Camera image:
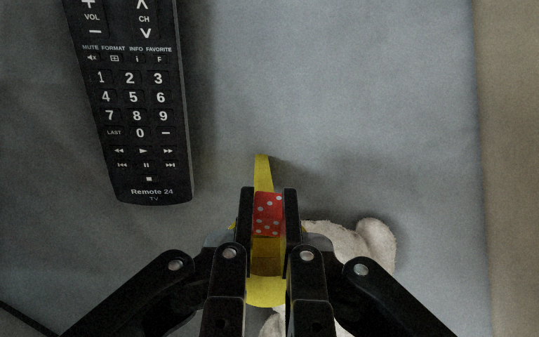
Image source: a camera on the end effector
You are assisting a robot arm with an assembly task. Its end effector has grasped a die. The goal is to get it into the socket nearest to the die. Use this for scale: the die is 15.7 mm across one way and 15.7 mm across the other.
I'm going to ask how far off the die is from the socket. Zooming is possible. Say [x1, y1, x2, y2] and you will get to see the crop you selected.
[210, 190, 310, 290]
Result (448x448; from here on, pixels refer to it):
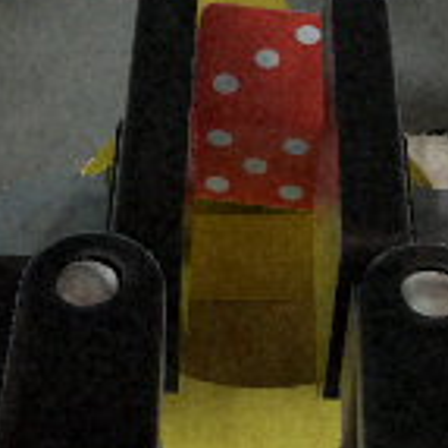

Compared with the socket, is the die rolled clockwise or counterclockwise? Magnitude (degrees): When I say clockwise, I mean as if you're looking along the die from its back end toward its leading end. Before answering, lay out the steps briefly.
Across its leading end, its midline runs from (190, 142) to (330, 159)
Matched to the socket, that would run from (190, 152) to (330, 150)
So it's rolled about 9° clockwise
Answer: Clockwise, 9°

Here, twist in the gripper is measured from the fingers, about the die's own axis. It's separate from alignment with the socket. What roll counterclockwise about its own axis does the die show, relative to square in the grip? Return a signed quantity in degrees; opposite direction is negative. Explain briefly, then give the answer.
Across its leading end, its midline runs from (190, 142) to (330, 159)
Square in the fingers, that would run from (190, 148) to (330, 154)
So it's rolled about 5° clockwise
Answer: -5

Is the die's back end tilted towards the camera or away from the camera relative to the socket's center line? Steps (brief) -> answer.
Leading end at (260, 151)
10 mm back along its center line: (264, 93)
If it were straight, that would be at (264, 83)
The difference has a component of 8.9 px towards the camera
At about 6.48 px/mm, that's 8.9 / 6.48 = 1.4 mm
Its back end leans asin(1.4 / 10) = 8° that way, so its leading end points away from the camera
Answer: Towards

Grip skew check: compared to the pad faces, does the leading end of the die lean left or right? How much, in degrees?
0°

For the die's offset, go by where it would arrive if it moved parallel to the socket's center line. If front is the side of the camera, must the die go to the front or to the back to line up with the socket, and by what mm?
To the front, 2.3 mm.

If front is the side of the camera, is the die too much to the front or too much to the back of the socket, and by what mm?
Too much to the back, 2.3 mm.

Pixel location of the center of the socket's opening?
(257, 226)

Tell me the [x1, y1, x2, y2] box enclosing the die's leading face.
[180, 88, 335, 218]

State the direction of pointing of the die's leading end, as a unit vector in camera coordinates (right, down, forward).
[-0.05, 0.72, 0.69]

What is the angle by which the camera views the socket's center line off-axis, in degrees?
42°

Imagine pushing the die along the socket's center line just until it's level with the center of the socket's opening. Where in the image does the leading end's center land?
(256, 210)
